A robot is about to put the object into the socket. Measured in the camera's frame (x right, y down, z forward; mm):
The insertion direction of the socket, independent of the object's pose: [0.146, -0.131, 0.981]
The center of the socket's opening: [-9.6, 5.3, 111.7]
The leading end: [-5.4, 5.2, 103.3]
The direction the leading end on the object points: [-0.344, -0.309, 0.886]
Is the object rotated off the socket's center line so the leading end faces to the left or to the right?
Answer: Left

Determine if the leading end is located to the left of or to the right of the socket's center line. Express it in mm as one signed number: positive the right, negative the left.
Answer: +5

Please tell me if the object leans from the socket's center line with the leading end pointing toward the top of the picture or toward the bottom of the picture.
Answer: Up
